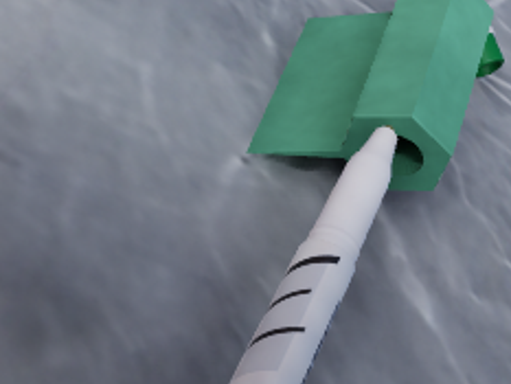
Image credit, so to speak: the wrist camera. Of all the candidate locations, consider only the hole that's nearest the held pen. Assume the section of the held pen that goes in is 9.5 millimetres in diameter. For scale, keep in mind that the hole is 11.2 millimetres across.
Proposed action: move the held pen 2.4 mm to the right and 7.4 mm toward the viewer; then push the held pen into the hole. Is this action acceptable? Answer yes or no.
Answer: No. That move goes the wrong way. Tilt the held pen's rear end 5° to the right, pivoting on its leading end. Move the held pen 2.4 mm to the right and 7.4 mm away from the viewer. Then slide it straight in.
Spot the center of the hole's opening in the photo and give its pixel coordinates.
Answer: (394, 155)
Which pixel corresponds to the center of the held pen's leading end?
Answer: (390, 126)
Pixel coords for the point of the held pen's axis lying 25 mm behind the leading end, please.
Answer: (342, 226)
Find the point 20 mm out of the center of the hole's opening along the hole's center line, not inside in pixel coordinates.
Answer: (367, 236)
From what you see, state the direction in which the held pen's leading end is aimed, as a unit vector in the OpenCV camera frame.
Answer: [0.32, -0.77, 0.55]
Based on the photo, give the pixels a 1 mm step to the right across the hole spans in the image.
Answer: 5.3
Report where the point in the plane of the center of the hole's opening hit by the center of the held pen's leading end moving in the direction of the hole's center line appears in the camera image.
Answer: (391, 125)
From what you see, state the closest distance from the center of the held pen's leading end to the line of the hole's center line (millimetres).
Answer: 7.8
